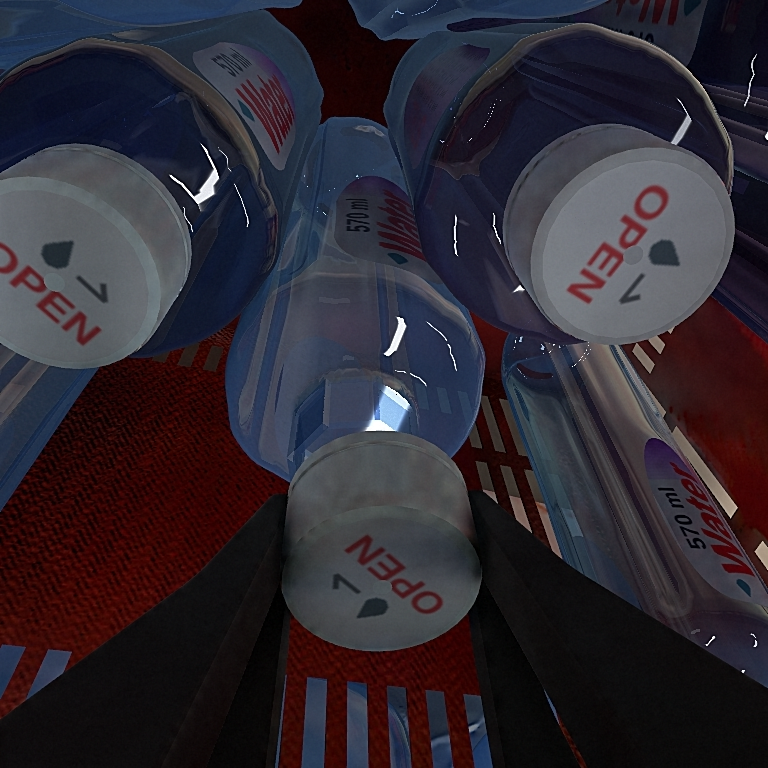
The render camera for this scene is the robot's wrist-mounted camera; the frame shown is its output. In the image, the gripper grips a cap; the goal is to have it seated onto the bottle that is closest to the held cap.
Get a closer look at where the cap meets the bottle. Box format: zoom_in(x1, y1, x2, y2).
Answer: zoom_in(220, 350, 500, 630)
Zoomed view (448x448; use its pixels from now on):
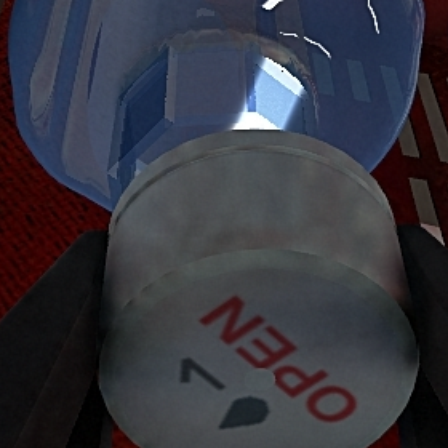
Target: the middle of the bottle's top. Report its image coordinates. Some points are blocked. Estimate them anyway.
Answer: (217, 200)
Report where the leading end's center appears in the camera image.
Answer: (252, 246)
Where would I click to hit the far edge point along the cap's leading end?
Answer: (254, 352)
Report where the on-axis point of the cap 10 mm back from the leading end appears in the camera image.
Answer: (255, 309)
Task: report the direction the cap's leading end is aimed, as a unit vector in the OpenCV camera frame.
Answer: [-0.05, -0.48, 0.87]
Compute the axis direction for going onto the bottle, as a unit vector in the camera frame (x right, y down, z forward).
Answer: [-0.04, -0.52, 0.85]
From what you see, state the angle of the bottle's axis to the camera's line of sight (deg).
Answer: 39
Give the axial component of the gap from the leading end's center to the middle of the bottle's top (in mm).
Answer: 8
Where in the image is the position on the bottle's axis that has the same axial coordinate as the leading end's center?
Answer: (217, 246)
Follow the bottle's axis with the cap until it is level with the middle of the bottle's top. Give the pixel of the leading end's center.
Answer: (249, 201)
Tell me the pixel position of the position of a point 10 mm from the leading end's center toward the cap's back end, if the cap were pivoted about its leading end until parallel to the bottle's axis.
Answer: (255, 312)
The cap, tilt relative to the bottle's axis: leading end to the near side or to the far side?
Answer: far side
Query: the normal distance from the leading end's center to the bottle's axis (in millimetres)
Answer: 4
